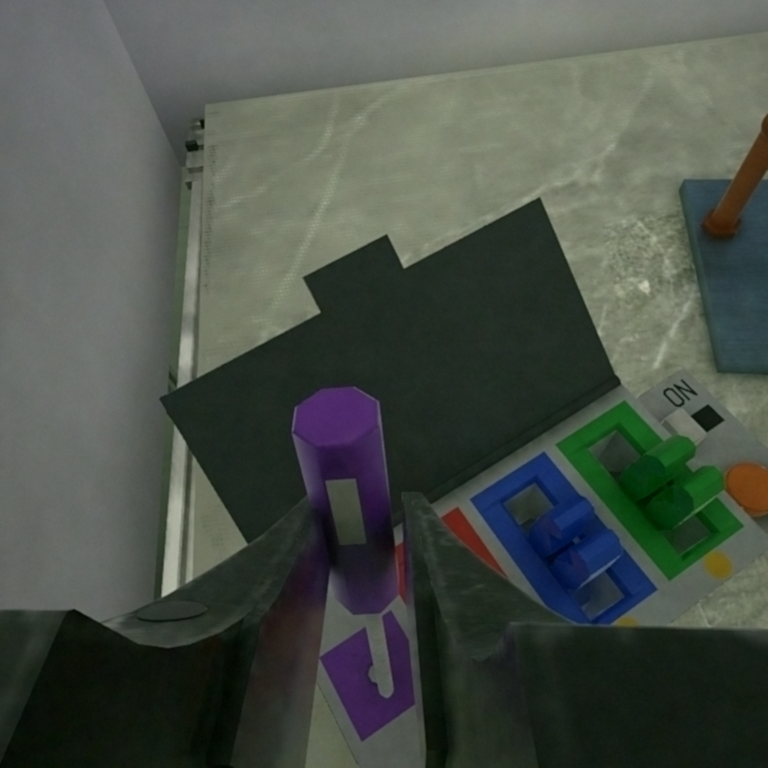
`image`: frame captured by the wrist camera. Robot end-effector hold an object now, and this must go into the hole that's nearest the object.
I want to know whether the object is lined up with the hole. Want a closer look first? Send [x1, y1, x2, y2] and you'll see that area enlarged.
[340, 638, 470, 768]
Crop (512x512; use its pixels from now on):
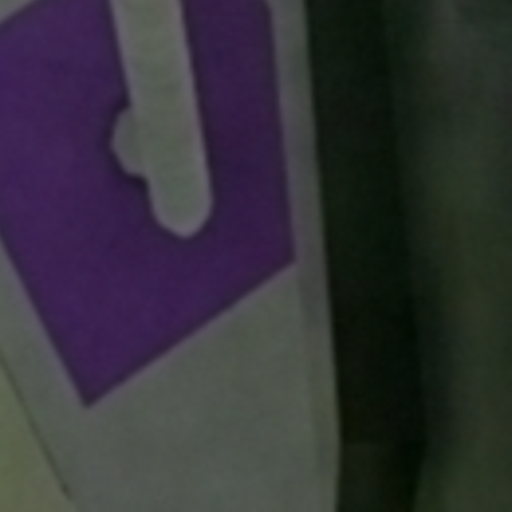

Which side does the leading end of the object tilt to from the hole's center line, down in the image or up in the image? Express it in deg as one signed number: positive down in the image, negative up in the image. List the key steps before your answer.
Leading end at (185, 220)
30 mm back along its center line: (156, 63)
If it were straight, that would be at (159, 209)
The difference has a component of 146.6 px up in the image
At about 14.32 px/mm, that's 146.6 / 14.32 = 10.2 mm
Its rear end leans asin(10.2 / 30) = 20° that way, so its leading end points down in the image
=> +20

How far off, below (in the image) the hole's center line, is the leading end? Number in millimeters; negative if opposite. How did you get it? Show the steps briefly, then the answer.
Leading end at (185, 220), hole at (145, 137)
Gap along the axis ≈ 28.1 mm
Pushed straight in, it lands at (205, 228)
Its miss has a component of 90.9 px down in the image
Scale that way ≈ 11.34 px/mm
Offset = 90.9 / 11.34 = 8.0 mm
=> +8.0

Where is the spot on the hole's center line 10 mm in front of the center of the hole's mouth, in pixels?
(136, 131)

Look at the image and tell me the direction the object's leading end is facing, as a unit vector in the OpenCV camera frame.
[0.08, 0.75, 0.65]

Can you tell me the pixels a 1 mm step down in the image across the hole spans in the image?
11.1
